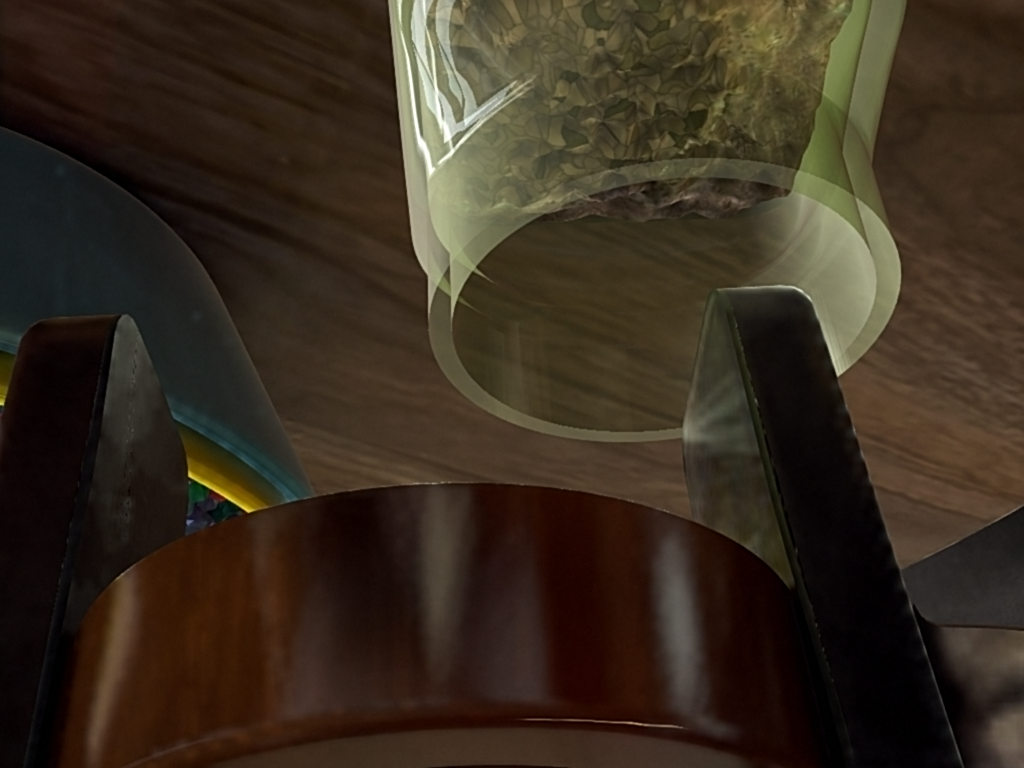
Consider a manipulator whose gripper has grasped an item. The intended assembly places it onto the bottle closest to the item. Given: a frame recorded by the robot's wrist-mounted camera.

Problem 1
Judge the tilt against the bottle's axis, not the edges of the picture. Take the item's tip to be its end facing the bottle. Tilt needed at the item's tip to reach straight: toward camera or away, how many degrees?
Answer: Toward, 5.5°
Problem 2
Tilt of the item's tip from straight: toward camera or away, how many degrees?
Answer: Away, 5.5°
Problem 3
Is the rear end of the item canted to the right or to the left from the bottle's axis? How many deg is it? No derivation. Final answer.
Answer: right, 1.3 degrees
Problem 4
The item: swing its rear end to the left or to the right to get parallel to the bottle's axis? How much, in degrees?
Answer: left, 1.3 degrees
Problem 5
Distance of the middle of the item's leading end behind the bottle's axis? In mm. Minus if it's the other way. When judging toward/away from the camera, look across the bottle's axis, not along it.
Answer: -7
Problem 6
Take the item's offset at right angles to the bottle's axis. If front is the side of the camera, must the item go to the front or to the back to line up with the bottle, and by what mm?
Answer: To the back, 7 mm.
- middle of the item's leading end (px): [448, 678]
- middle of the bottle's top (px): [661, 323]
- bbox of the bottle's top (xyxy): [430, 159, 901, 442]
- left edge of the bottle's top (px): [427, 345]
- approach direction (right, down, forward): [-0.05, -0.84, 0.55]
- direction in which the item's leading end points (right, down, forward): [-0.07, -0.78, 0.63]
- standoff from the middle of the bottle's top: 31 mm
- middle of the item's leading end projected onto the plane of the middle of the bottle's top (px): [439, 295]
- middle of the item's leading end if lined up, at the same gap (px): [717, 689]
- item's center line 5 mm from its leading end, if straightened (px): [449, 757]
